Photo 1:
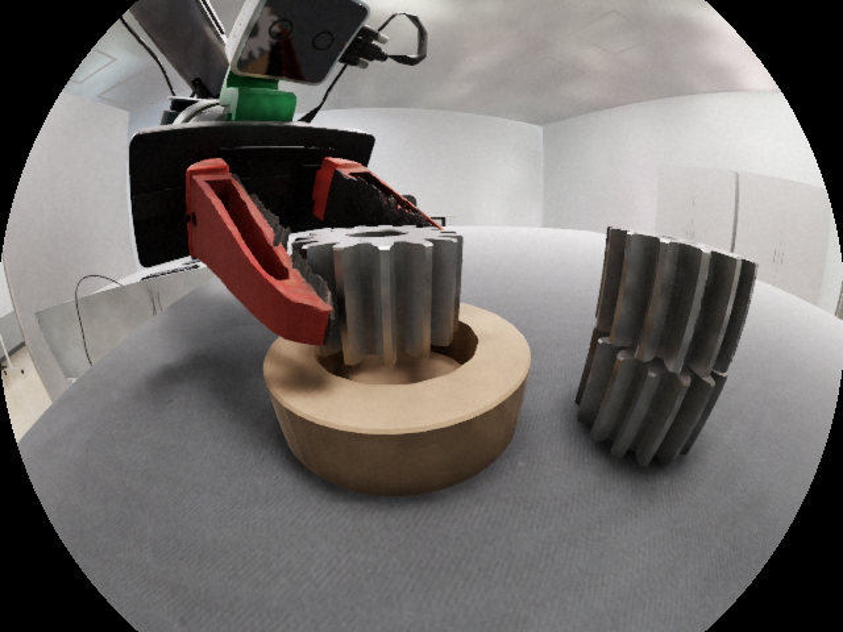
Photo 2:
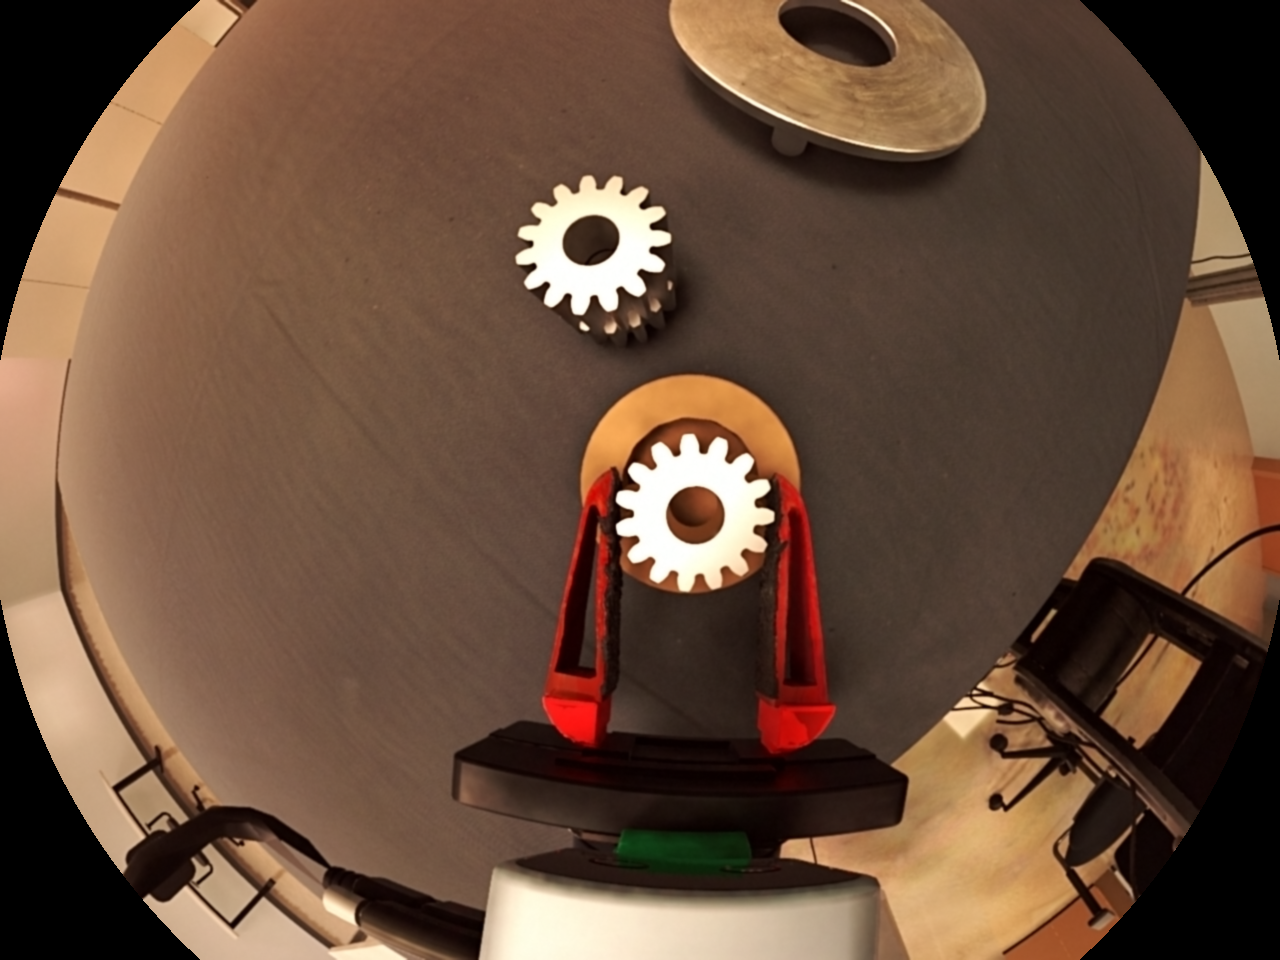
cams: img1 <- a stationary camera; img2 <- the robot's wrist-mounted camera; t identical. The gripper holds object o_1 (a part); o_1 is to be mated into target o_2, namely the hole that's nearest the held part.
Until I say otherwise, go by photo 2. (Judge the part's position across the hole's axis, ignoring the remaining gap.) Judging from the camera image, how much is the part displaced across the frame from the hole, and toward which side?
1 mm toward the right
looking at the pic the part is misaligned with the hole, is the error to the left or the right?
to the right
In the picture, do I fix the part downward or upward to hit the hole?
Fix it upward in the picture.
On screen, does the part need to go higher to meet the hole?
Yes
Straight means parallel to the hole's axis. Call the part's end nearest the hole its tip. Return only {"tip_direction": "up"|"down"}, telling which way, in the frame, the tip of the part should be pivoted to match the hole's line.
{"tip_direction": "up"}
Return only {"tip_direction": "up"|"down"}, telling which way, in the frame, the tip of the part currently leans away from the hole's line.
{"tip_direction": "down"}
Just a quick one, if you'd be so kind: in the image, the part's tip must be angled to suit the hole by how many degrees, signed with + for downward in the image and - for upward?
-2°
